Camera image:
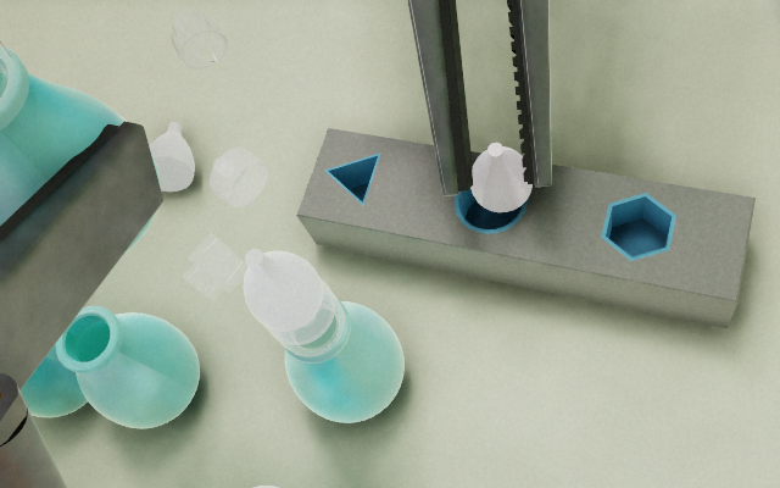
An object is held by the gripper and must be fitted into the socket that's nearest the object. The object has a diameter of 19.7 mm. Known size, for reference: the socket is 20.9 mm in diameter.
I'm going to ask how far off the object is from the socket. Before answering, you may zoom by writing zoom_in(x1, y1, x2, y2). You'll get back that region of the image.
zoom_in(410, 70, 570, 230)
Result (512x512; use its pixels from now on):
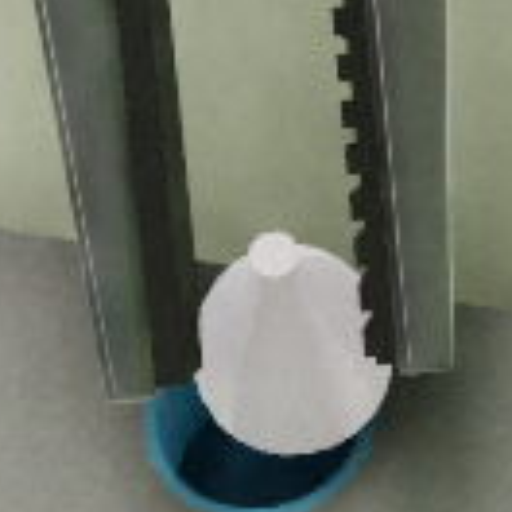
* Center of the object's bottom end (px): [294, 365]
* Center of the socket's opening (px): [258, 414]
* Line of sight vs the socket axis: 27.2 degrees
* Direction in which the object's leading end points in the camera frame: [0.19, 0.33, 0.92]
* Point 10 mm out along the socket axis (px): [247, 369]
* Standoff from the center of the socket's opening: 2.8 mm
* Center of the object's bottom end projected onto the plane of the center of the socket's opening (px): [296, 378]
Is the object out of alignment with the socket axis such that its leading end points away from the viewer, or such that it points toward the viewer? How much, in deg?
Away, 4.4 degrees
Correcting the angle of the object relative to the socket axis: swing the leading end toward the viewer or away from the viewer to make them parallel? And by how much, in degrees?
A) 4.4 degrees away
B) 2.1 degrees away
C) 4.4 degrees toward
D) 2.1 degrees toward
C
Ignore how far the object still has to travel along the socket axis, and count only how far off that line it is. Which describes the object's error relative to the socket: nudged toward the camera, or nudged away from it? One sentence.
It's nudged away from the camera.
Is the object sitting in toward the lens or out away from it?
out
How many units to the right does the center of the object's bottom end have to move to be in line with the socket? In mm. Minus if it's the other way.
-4.6
